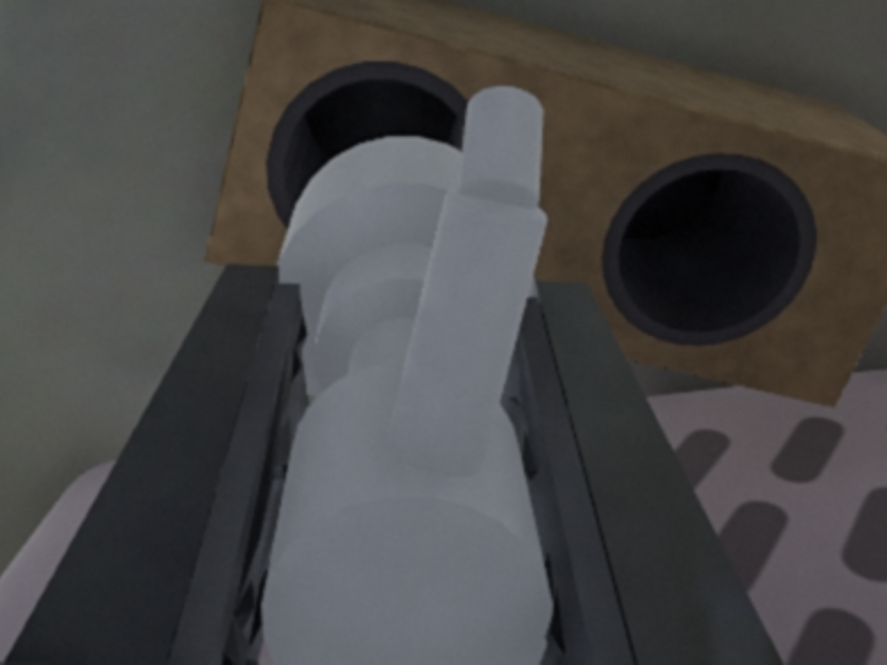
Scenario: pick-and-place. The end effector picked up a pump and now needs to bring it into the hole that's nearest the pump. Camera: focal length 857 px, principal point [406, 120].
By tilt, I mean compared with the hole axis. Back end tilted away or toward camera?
toward

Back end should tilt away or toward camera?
away

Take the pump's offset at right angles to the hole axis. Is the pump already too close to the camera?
Yes

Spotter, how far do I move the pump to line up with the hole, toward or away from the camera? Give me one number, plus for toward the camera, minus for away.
-2.1 mm

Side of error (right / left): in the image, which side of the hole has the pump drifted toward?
Right

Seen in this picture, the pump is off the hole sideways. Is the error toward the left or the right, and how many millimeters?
Toward the right, 2.9 mm
